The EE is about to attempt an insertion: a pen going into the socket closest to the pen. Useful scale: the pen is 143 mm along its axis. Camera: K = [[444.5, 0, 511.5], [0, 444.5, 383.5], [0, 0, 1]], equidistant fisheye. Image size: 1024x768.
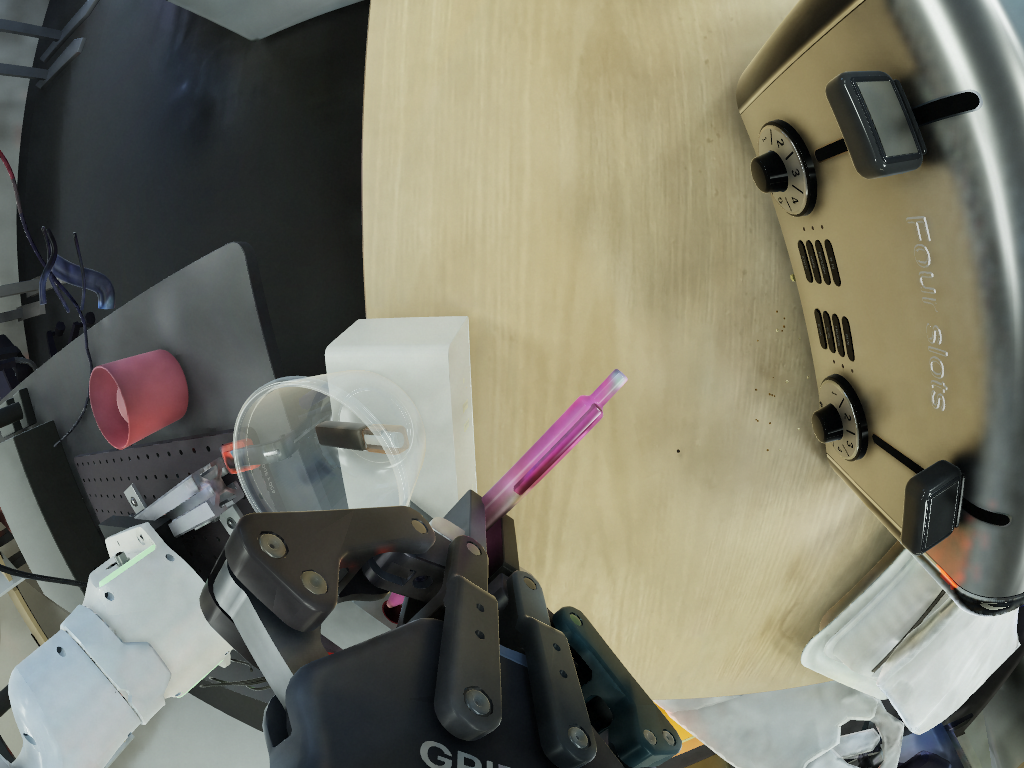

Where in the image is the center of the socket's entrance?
[394, 611]
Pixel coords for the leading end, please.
[388, 605]
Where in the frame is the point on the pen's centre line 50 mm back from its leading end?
[453, 545]
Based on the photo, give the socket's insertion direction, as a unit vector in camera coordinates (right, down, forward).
[-0.65, 0.70, 0.31]
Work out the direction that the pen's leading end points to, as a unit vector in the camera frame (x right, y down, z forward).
[-0.65, 0.72, 0.23]
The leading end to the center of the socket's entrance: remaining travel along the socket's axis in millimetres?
3.4 mm
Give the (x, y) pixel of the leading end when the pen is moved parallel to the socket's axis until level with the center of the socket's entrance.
[385, 608]
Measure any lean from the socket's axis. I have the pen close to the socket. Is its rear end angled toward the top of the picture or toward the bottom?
Top
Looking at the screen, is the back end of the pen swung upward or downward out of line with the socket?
upward
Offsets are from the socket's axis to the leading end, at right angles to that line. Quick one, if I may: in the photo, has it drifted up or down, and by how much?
Up, 4.0 mm
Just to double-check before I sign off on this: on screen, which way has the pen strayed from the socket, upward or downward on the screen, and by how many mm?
Upward, 4.0 mm
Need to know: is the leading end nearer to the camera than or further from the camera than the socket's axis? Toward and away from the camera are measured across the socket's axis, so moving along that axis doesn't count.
nearer
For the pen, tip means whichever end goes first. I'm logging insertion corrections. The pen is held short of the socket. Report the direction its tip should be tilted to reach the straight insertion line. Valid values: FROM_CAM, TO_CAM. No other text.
FROM_CAM
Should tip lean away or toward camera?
away
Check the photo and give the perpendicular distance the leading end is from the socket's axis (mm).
5.2 mm
